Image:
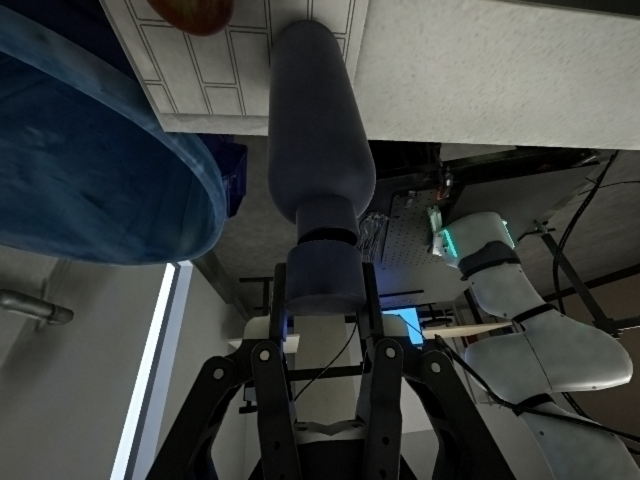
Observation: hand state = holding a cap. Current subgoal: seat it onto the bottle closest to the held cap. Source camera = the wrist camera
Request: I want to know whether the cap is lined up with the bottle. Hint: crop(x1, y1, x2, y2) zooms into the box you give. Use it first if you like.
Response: crop(290, 190, 410, 310)
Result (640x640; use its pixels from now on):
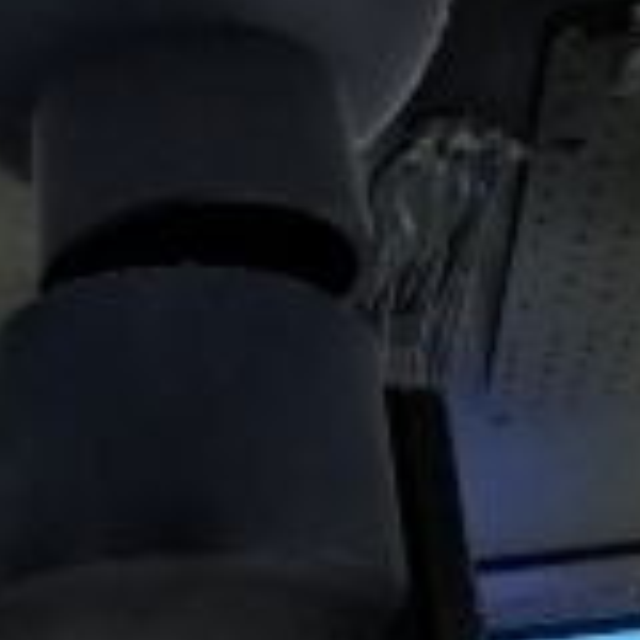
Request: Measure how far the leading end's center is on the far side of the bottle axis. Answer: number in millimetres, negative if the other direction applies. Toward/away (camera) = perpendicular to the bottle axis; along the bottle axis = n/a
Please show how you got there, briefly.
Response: Leading end at (179, 364), bottle at (209, 286)
Gap along the axis ≈ 7.1 mm
Pushed straight on, it lands at (172, 305)
Its miss has a component of 14.7 px farther from the camera
Scale that way ≈ 4.5 px/mm
Offset = 14.7 / 4.5 = 3.3 mm
Answer: 3.3
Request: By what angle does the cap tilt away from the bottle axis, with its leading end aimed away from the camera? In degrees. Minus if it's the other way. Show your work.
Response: Leading end at (179, 364)
20 mm back along its center line: (184, 546)
If it were straight, that would be at (198, 546)
The difference has a component of 0.7 px closer to the camera
At about 3.24 px/mm, that's 0.7 / 3.24 = 0.2 mm
Its rear end leans asin(0.2 / 20) = 1° that way, so its leading end points farther from the camera
Answer: 1
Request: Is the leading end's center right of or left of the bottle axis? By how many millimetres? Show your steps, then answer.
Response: Leading end at (179, 364), bottle at (209, 286)
Gap along the axis ≈ 7.1 mm
Pushed straight on, it lands at (172, 305)
Its miss has a component of 38.3 px left
Scale that way ≈ 9.25 px/mm
Offset = 38.3 / 9.25 = 4.1 mm
Answer: 4.1 mm left
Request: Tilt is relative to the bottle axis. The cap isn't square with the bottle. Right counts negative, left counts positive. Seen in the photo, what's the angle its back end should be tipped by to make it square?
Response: -4°
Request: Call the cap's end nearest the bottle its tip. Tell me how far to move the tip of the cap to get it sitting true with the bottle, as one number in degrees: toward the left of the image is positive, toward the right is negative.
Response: 4°
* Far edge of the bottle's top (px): (215, 362)
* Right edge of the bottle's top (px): (380, 267)
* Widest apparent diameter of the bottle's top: 342 px
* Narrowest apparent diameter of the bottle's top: 169 px
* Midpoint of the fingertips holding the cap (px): (179, 402)
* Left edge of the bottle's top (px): (39, 306)
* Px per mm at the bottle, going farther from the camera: 4.6
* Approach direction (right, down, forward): [-0.09, -0.86, 0.51]
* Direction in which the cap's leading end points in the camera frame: [-0.02, -0.86, 0.52]
